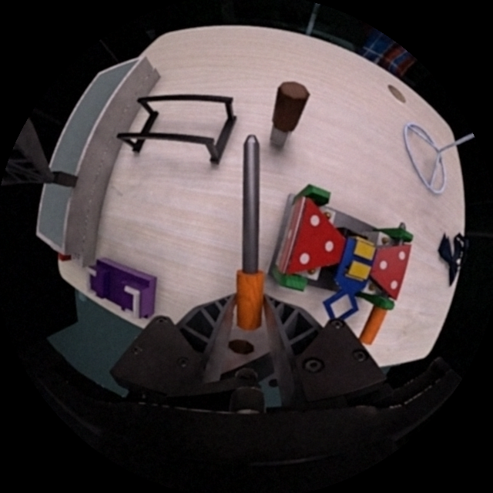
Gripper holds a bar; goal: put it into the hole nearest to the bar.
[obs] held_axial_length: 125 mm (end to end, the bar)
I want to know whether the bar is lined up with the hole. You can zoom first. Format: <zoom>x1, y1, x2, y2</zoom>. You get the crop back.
<zoom>170, 210, 330, 370</zoom>
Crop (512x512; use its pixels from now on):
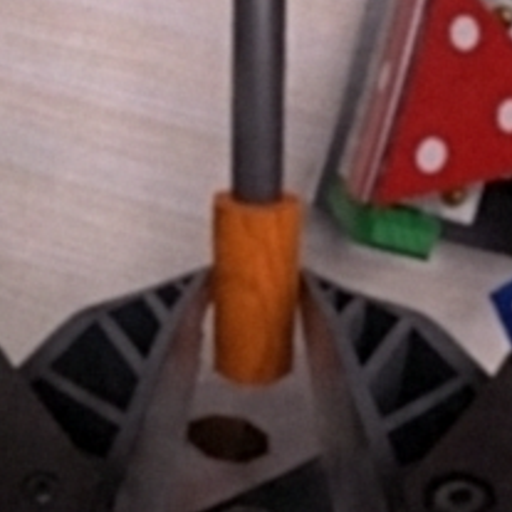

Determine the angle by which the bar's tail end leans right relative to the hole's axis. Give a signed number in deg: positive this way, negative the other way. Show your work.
Leading end at x=253, y=364
50 mm back along its center line: x=257, y=141
If it were straight, that would be at x=303, y=142
The difference has a component of 43.6 px left
At about 5.13 px/mm, that's 43.6 / 5.13 = 8.5 mm
Its tail end leans asin(8.5 / 50) = 10° that way, so its leading end points right
Answer: -10

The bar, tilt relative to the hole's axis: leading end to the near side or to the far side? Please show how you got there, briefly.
If it were straight, the bar would be seen about 62° from end-on
It's seen about 55° from end-on
Its tail end leans 62 - 55 = 7° to the near side, so its leading end points to the far side
Answer: far side

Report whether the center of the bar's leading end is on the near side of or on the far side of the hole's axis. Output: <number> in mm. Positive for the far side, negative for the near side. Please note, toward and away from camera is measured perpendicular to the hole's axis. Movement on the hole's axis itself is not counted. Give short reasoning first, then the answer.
Leading end at x=253, y=364, hole at x=228, y=437
Gap along the axis ≈ 19.4 mm
Pushed straight in, it lands at x=236, y=432
Its miss has a component of 6.6 px to the far side
Scale that way ≈ 2.41 px/mm
Offset = 6.6 / 2.41 = 2.7 mm
Answer: 2.7

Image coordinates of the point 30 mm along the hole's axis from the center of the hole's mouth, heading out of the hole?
x=255, y=325

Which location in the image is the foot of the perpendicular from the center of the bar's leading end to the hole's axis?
x=245, y=368

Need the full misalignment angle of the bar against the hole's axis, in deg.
12°
